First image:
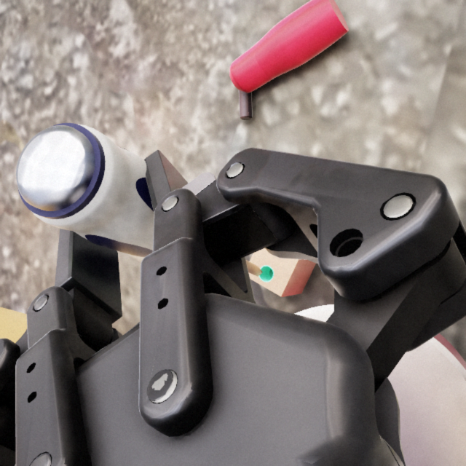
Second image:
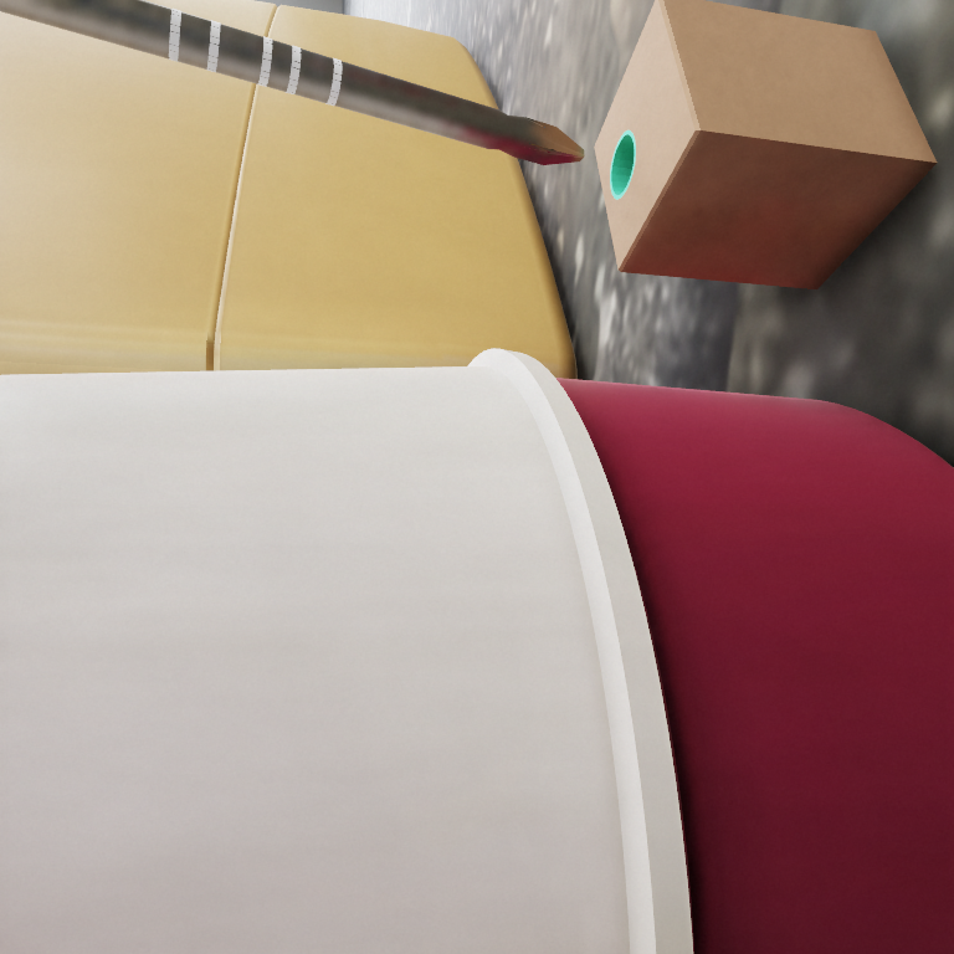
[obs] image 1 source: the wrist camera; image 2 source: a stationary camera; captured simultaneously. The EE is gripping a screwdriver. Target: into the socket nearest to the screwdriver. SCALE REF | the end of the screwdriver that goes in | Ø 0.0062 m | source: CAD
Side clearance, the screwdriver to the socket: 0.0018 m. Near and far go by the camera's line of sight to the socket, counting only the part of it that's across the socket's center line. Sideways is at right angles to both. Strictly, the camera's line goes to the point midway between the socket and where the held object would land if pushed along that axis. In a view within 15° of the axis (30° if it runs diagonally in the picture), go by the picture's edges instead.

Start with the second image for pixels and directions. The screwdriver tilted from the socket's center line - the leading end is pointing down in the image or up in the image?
Down

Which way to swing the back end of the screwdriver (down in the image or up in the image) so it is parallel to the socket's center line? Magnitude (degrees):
Down, 7.5°

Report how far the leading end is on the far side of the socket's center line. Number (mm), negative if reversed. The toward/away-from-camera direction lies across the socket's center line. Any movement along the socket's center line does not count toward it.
+0.8

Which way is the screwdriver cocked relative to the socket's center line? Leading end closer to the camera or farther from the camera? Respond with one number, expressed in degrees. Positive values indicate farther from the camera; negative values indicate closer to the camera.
+9.6

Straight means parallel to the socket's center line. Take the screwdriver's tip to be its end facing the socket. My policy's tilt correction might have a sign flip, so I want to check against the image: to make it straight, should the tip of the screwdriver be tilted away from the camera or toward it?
The tip should be tilted toward the camera.

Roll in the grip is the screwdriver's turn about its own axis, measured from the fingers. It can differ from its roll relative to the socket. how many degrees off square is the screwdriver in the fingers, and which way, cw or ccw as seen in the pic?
11.2° ccw

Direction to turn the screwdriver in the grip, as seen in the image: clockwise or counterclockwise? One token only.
clockwise

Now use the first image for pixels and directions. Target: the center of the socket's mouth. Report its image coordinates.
(266, 273)

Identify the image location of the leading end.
(260, 273)

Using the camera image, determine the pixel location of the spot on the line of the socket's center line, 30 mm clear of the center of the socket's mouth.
(247, 274)

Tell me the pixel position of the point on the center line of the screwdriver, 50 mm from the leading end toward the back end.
(237, 261)

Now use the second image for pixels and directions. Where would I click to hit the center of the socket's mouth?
(622, 165)

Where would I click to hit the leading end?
(584, 156)

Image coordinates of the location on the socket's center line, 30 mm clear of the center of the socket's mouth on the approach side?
(456, 144)

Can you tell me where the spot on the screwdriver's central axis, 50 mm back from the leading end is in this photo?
(296, 71)

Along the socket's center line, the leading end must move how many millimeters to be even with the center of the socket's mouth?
7.0 mm

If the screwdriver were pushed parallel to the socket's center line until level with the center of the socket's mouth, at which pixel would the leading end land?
(621, 161)

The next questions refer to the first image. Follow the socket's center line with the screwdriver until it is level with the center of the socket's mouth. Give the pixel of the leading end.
(265, 272)

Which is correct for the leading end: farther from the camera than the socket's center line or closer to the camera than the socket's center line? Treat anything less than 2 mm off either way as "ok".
ok
